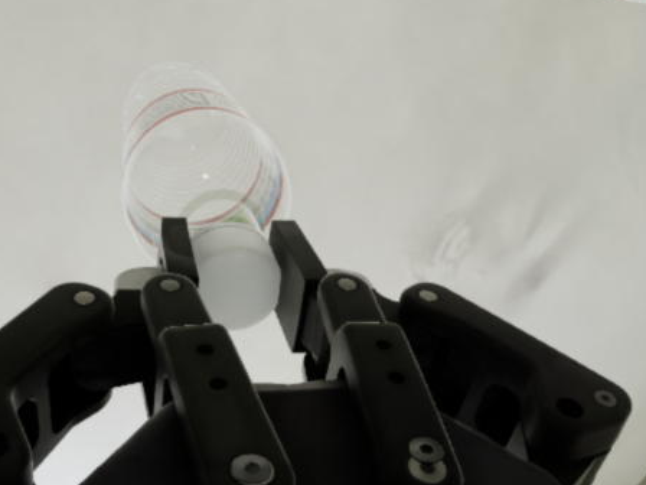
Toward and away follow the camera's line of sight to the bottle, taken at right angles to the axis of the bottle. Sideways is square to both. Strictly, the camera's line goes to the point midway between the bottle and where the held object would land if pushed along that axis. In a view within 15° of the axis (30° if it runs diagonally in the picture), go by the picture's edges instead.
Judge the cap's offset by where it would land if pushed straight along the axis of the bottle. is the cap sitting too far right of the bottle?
no
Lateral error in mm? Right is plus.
-1.9 mm
